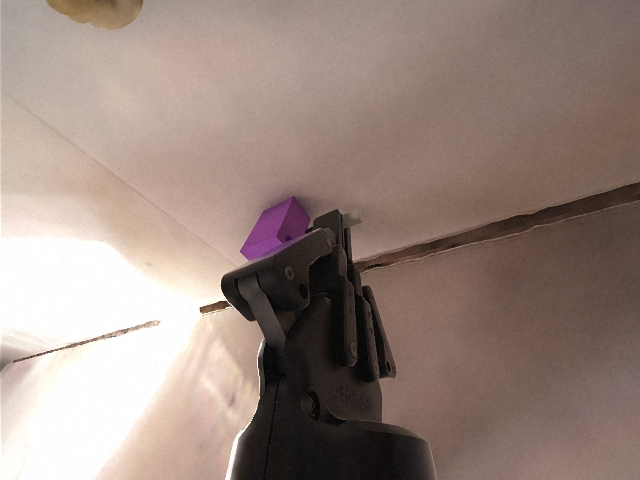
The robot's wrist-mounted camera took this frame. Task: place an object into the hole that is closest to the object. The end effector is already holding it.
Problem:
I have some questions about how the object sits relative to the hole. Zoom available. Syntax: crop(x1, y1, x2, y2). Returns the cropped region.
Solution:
crop(240, 180, 340, 280)
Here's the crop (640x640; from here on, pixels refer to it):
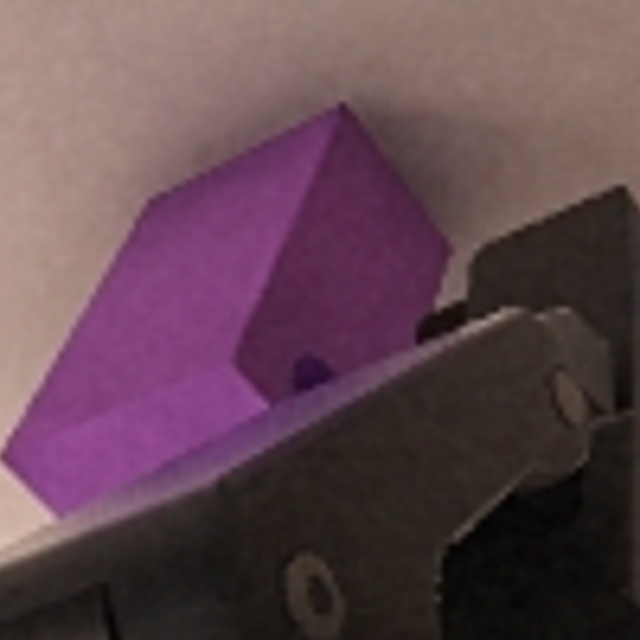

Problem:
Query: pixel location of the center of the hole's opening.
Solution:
[319, 395]

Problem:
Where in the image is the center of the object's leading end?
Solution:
[437, 353]

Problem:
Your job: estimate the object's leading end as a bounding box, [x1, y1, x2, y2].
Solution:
[413, 315, 459, 390]

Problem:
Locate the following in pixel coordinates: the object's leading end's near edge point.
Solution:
[418, 360]

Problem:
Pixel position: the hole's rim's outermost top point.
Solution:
[303, 354]

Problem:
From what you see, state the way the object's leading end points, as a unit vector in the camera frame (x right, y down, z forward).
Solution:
[-0.84, 0.32, 0.44]

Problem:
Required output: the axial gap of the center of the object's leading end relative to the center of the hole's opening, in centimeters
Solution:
1.60 cm

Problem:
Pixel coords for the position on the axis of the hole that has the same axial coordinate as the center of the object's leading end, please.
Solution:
[423, 354]

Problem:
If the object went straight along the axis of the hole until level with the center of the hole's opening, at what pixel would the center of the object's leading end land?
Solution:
[334, 393]

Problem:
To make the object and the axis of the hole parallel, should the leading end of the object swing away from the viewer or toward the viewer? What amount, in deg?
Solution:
away, 0.5°

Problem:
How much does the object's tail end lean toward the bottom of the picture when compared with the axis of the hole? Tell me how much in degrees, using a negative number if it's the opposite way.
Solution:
-0.1

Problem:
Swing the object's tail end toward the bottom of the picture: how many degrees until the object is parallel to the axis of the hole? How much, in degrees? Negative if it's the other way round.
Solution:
0.1

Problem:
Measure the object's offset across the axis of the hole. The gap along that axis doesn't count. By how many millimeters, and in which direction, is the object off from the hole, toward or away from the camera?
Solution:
3.2 mm away from the camera
